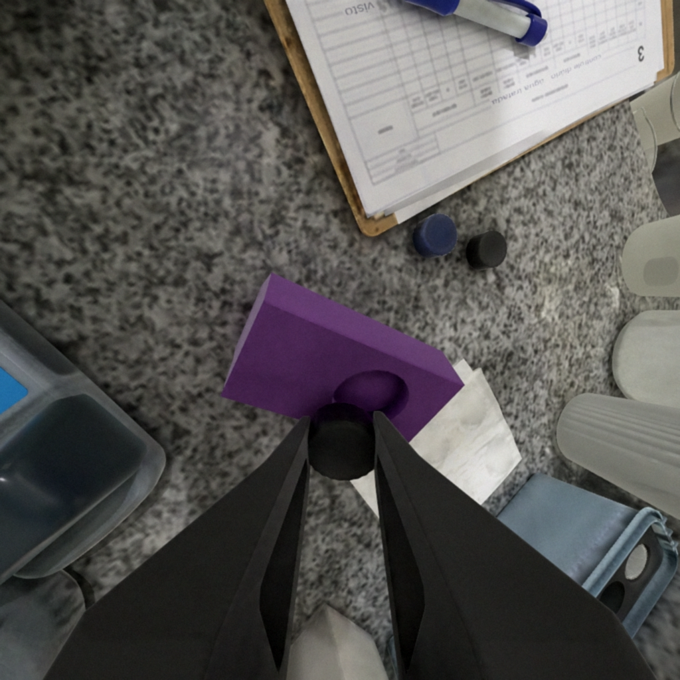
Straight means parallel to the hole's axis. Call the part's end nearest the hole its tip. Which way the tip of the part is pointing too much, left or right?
It points too much to the right.

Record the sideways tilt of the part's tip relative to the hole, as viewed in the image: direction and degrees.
Right, 3°

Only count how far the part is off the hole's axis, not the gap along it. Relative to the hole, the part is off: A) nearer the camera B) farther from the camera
B

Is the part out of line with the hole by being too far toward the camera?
No

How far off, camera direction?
5 mm too far from the camera.

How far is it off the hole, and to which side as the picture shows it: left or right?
14 mm to the left

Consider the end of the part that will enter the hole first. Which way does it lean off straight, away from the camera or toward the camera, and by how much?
Away from the camera, 14°

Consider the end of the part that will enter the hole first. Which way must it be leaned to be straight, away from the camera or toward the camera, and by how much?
Toward the camera, 14°
